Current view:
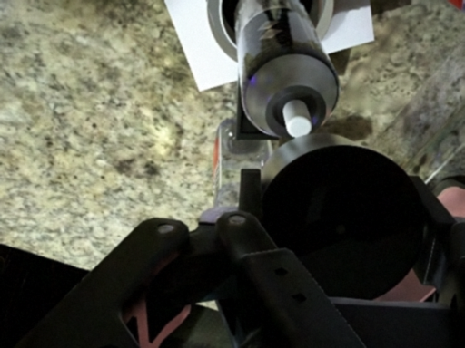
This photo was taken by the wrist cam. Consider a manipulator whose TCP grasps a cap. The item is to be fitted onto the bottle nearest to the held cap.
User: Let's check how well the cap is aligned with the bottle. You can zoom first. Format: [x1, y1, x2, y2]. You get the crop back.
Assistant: [170, 80, 410, 320]
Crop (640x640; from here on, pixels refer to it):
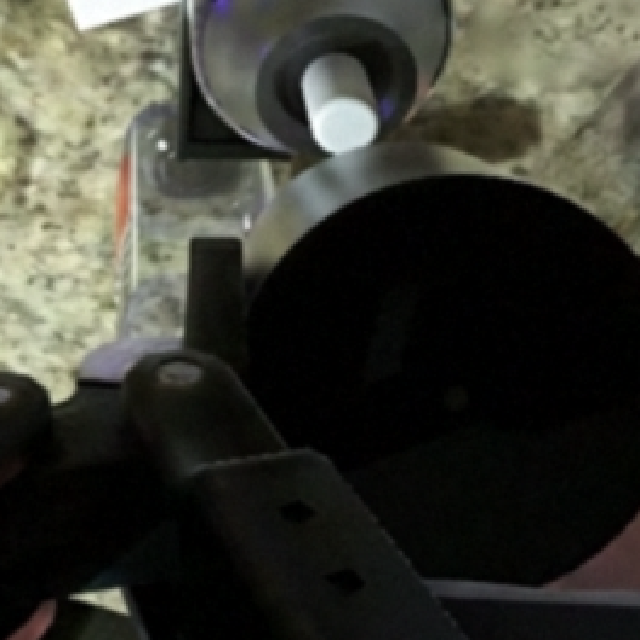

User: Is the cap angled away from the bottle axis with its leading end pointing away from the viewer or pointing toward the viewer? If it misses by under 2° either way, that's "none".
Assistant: away

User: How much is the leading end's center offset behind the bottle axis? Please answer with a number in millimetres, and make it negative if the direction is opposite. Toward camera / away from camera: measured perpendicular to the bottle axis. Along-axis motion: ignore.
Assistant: 7.9

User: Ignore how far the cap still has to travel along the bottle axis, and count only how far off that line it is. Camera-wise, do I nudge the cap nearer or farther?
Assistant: nearer

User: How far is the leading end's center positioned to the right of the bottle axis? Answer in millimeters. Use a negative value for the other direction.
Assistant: 0.1

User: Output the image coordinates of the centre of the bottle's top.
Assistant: x=346, y=128

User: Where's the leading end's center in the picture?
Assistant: x=397, y=311

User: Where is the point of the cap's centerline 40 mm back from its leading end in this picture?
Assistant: x=445, y=382

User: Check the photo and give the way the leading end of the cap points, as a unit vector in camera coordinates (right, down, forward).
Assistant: [0.04, -0.17, 0.99]

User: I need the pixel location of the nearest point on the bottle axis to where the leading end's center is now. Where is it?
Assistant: x=386, y=272
